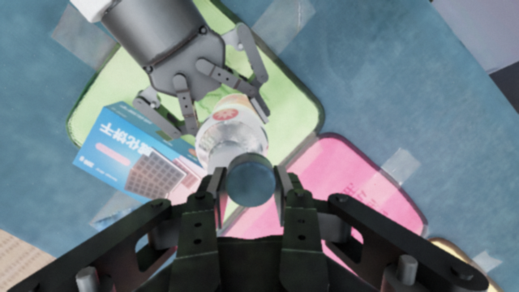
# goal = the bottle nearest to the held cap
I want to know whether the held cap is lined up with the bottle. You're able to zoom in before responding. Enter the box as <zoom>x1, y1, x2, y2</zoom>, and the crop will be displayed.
<zoom>160, 110, 310, 260</zoom>
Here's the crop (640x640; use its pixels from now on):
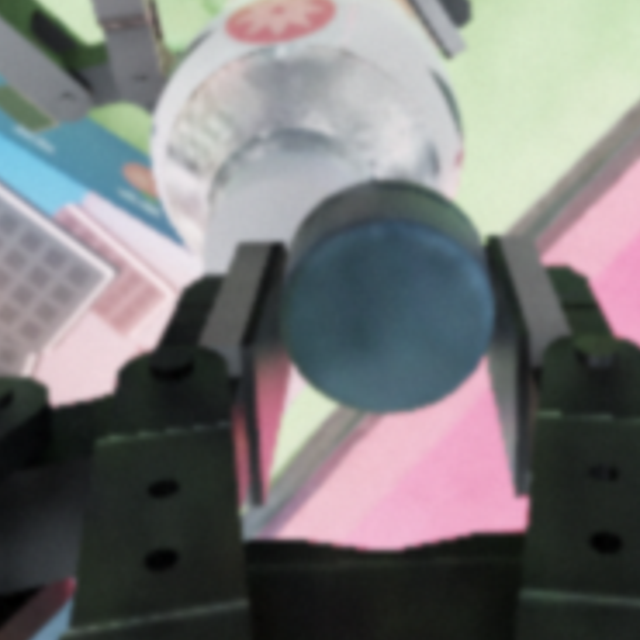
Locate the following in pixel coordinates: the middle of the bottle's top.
[286, 257]
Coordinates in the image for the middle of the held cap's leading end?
[387, 273]
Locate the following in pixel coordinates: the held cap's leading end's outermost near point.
[397, 177]
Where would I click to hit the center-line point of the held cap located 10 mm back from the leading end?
[387, 300]
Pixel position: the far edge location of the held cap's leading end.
[376, 363]
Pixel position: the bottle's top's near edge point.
[293, 178]
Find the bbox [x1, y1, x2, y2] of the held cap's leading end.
[285, 177, 487, 363]
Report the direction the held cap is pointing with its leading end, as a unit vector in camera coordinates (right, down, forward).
[-0.04, -0.29, 0.95]
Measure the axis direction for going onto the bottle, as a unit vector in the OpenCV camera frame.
[-0.04, -0.29, 0.95]
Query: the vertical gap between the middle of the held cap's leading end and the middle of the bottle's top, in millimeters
5
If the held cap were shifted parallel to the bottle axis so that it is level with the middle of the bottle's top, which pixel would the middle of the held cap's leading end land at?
[386, 260]
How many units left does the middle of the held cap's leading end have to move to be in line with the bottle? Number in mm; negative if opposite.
+16
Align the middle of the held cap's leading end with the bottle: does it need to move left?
Yes
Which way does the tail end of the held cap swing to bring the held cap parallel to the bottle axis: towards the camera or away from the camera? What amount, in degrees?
0.0 degrees
